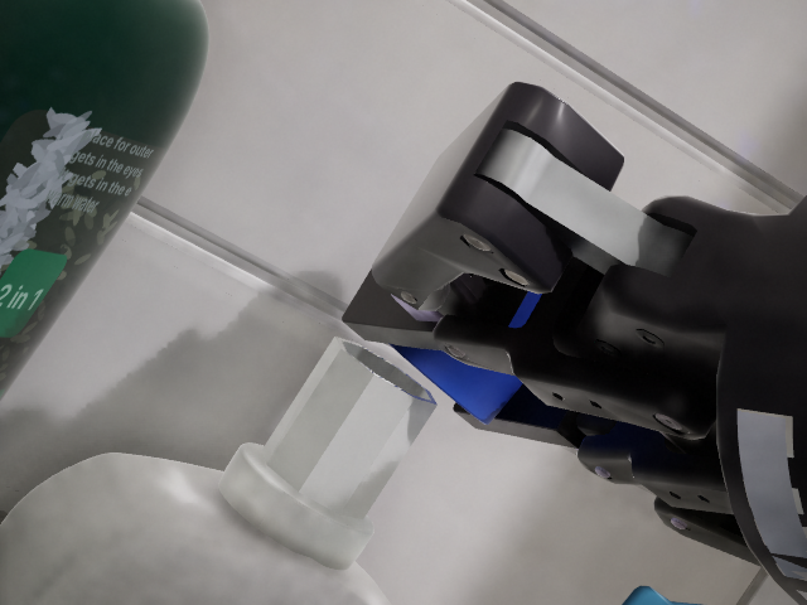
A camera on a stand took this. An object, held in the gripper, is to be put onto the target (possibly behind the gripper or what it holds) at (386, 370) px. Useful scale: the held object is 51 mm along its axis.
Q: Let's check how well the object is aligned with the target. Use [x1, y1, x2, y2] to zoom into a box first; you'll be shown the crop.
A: [240, 240, 560, 560]
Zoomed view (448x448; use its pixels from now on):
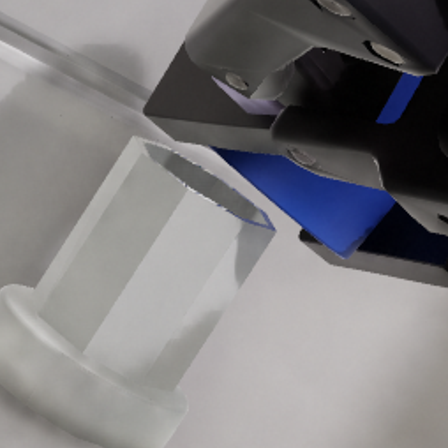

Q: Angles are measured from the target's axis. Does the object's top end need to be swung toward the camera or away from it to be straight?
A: The top end needs to be swung toward the camera.

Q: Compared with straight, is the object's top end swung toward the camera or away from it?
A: The top end is swung away from the camera.

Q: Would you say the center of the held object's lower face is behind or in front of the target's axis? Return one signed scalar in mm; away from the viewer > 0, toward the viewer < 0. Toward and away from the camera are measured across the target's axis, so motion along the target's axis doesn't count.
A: 2.4

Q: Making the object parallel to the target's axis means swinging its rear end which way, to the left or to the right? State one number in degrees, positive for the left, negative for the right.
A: 7

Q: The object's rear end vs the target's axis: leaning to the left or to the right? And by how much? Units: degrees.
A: 7° right

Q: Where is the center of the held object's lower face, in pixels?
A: x=267, y=193

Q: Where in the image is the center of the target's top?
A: x=204, y=182

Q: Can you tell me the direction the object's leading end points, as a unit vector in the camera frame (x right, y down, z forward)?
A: [-0.65, 0.76, 0.02]

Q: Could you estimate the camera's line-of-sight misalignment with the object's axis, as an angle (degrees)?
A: 88

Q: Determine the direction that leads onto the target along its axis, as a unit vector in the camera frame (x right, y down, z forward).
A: [-0.54, 0.83, 0.13]

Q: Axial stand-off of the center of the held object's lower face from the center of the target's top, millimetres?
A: 3.3 mm

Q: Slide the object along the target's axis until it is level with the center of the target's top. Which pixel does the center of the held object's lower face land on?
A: x=255, y=212
